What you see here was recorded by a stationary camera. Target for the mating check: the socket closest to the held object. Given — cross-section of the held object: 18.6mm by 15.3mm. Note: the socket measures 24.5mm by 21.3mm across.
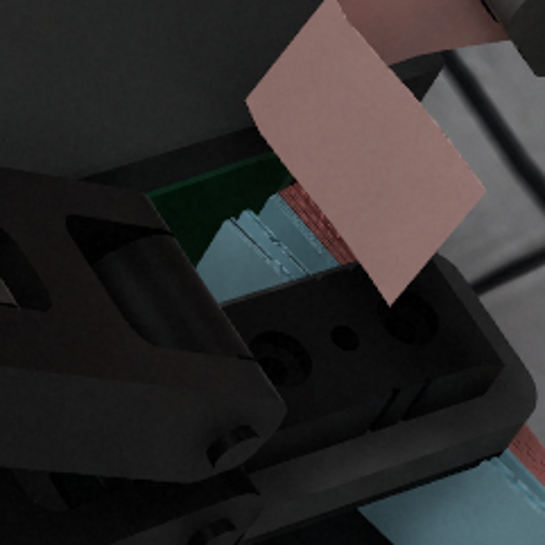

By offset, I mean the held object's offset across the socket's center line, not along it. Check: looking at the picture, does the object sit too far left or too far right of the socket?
Too far right
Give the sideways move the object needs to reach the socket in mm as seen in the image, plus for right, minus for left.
-5.8 mm
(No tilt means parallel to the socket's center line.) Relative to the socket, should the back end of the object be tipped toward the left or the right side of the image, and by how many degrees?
Toward the left side, 9 degrees
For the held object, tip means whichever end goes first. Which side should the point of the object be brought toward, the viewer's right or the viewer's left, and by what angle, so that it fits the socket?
The viewer's right, 9°
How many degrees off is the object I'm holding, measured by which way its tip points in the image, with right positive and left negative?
-9°
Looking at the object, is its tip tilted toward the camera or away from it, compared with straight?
toward
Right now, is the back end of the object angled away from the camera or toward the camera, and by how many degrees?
Away from the camera, 7 degrees
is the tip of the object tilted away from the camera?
no
